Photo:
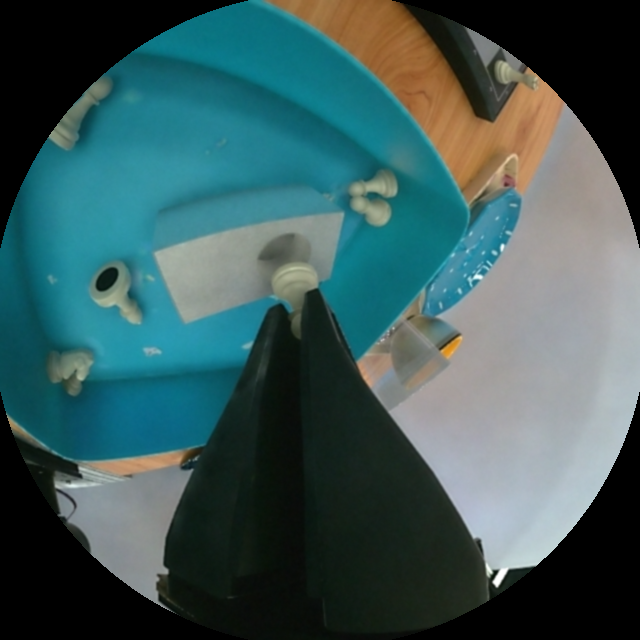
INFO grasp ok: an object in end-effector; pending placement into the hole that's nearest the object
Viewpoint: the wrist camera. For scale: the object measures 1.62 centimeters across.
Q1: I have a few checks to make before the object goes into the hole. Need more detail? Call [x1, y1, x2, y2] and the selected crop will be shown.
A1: [220, 210, 370, 360]
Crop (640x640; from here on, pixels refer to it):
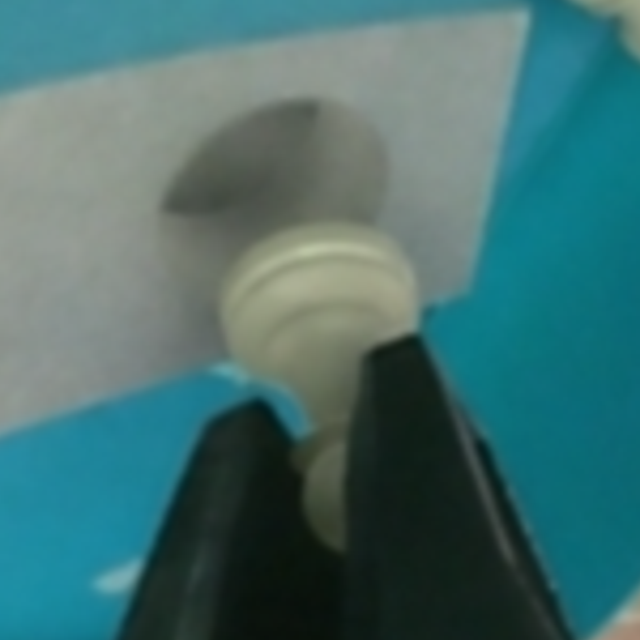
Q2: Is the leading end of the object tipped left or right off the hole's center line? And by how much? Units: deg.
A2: right, 17°
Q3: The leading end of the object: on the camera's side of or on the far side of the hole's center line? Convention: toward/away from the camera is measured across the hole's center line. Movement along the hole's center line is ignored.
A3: far side
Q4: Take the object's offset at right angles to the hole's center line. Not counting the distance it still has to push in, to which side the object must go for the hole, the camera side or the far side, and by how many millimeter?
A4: To the camera side, 5 mm.
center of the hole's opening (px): [277, 207]
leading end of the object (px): [316, 290]
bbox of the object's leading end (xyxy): [219, 219, 410, 351]
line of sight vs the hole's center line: 43°
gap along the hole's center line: 6 mm
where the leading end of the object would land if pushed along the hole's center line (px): [289, 251]
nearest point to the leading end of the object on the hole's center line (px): [304, 246]
